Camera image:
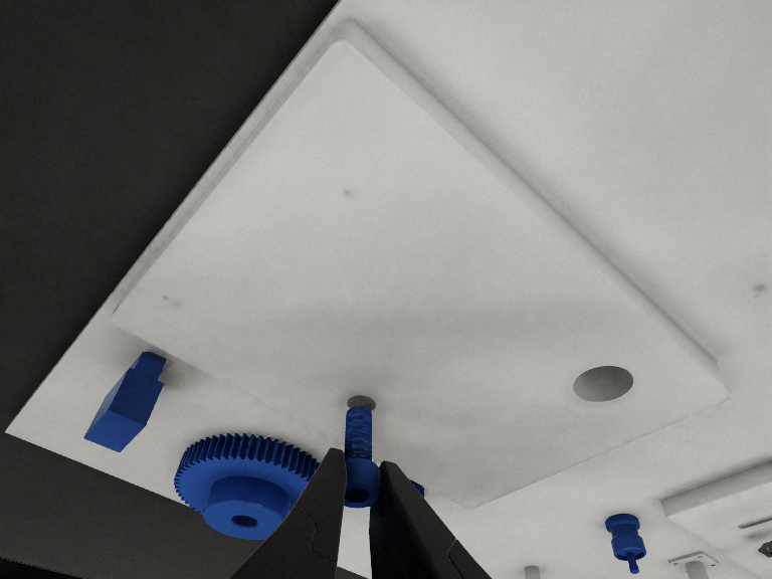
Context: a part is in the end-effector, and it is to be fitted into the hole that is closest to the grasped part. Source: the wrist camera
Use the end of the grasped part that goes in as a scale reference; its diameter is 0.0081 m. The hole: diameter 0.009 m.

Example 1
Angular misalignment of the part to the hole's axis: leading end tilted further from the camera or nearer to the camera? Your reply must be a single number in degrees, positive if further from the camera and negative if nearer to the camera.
5
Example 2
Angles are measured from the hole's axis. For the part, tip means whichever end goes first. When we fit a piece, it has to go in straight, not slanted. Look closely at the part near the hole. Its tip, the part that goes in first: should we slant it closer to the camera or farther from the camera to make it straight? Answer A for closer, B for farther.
A
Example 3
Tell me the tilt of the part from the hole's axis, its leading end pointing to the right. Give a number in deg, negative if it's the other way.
-4
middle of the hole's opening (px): (361, 404)
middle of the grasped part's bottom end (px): (359, 414)
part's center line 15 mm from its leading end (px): (357, 454)
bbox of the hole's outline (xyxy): [347, 396, 375, 412]
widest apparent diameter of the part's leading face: 26 px
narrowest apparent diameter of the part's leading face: 17 px
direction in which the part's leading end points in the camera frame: [-0.02, -0.61, 0.79]
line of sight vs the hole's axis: 54 degrees
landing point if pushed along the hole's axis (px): (360, 404)
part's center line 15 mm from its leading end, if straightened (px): (354, 457)
